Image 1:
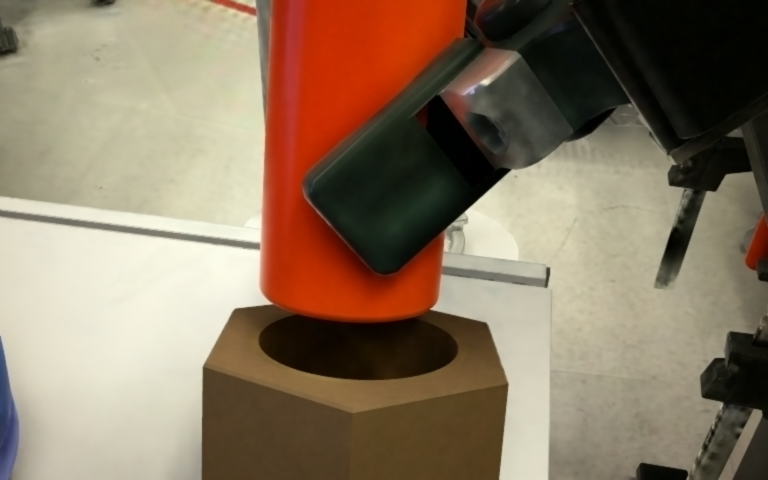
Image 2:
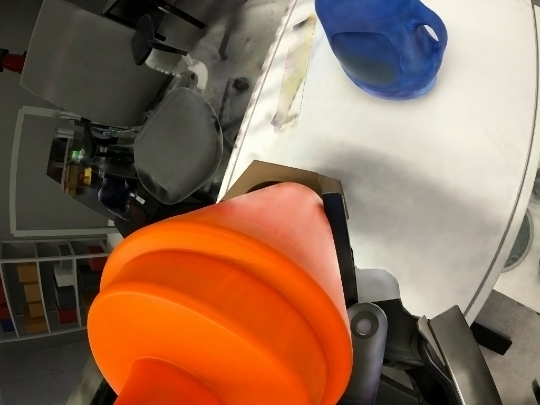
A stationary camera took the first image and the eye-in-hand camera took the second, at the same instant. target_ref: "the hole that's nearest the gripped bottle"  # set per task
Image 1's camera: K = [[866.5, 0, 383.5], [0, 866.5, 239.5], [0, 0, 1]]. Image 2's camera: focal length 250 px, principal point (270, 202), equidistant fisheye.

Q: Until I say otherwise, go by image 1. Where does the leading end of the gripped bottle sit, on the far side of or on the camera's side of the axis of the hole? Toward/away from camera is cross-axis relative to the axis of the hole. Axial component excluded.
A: Far side
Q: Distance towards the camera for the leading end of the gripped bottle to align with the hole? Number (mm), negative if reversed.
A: 7.7
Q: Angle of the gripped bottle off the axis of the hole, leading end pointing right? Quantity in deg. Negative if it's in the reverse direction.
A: -1
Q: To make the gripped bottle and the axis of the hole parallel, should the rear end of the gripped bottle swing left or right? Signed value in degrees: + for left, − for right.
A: 1
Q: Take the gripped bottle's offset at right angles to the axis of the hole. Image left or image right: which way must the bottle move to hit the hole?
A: Image right
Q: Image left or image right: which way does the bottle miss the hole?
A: Image left
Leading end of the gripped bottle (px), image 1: (348, 295)
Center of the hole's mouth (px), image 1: (358, 340)
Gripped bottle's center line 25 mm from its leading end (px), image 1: (357, 167)
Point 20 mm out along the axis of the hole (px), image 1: (364, 237)
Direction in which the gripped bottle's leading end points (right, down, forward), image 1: [-0.08, 0.97, 0.24]
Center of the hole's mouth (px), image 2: (273, 220)
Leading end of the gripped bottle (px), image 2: (289, 221)
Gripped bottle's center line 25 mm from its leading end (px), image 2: (280, 236)
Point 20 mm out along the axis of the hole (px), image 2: (265, 229)
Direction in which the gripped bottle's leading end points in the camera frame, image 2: [0.19, -0.12, 0.97]
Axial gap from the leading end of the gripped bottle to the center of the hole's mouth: 6.5 mm
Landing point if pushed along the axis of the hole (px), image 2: (290, 219)
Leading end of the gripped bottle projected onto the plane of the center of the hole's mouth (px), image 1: (347, 326)
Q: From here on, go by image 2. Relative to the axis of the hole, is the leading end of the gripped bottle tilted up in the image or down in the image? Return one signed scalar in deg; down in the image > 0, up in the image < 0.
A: -1
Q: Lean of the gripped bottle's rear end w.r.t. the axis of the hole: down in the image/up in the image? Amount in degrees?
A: 1° down
